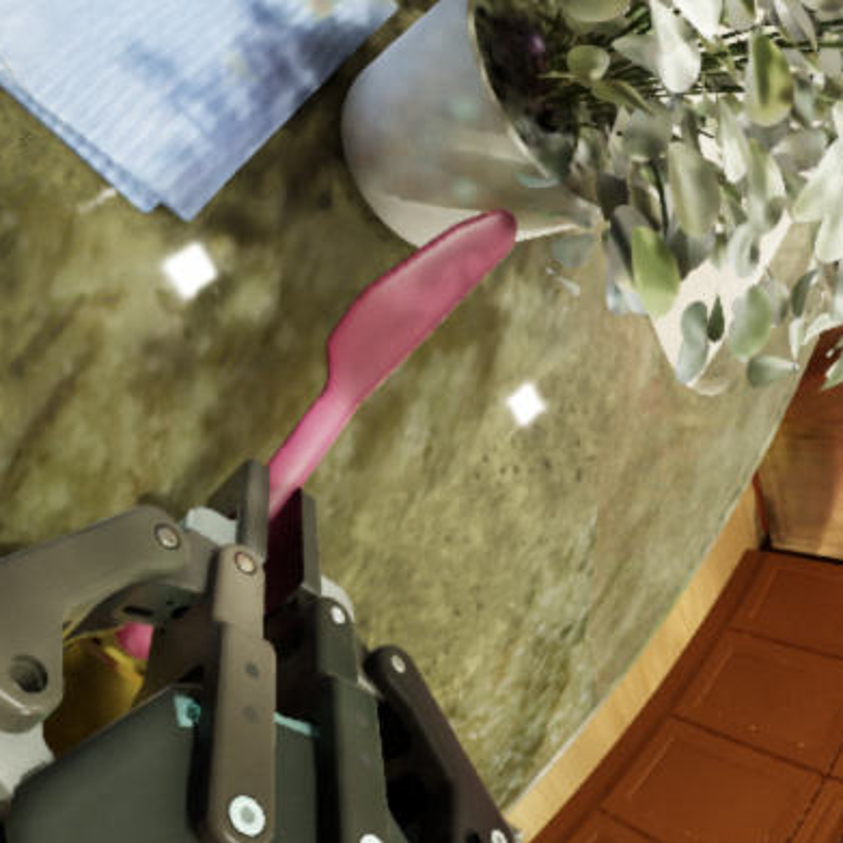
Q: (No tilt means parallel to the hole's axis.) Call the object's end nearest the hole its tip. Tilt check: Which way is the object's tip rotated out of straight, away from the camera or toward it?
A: The tip is rotated 12° away from the camera.
